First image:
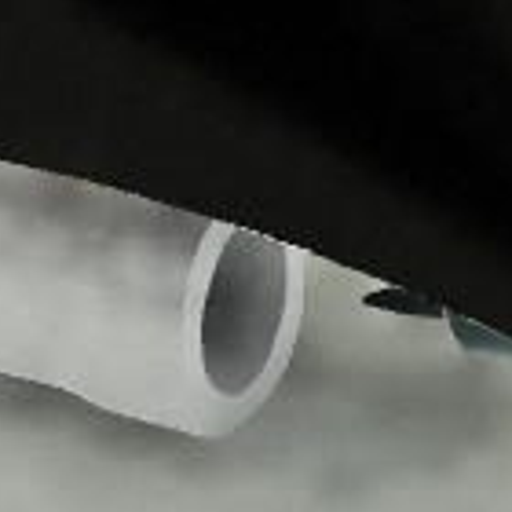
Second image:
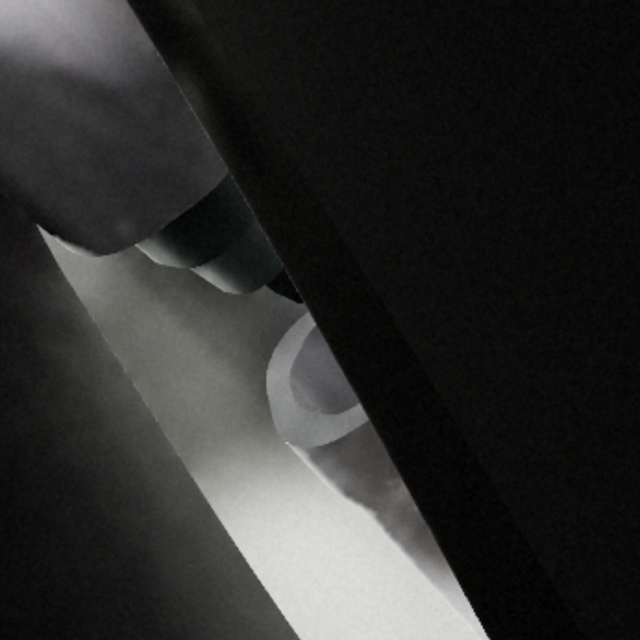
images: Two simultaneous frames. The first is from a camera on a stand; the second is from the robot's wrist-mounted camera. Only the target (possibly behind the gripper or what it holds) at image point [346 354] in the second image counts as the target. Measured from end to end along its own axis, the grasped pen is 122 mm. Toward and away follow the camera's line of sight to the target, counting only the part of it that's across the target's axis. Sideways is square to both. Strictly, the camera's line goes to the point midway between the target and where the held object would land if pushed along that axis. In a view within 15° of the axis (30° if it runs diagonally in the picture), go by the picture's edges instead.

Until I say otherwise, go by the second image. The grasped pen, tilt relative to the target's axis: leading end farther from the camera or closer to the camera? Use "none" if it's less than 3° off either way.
farther

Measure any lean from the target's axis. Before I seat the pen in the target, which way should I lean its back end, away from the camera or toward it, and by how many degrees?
Away from the camera, by 15 degrees.

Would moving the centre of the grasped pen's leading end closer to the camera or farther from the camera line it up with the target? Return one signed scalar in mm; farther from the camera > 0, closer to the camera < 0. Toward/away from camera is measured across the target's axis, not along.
2.8

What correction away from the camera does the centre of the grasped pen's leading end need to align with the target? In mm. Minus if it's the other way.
2.8
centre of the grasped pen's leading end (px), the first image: (365, 300)
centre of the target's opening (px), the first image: (245, 306)
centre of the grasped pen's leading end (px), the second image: (301, 300)
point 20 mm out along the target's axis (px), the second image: (208, 188)
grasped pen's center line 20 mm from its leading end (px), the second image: (160, 156)
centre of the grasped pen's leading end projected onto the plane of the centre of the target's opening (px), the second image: (360, 371)
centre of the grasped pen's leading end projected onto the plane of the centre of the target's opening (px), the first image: (238, 272)

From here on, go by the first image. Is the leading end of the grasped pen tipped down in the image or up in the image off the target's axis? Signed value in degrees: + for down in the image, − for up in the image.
12

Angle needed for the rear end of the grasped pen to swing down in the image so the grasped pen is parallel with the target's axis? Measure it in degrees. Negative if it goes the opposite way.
12
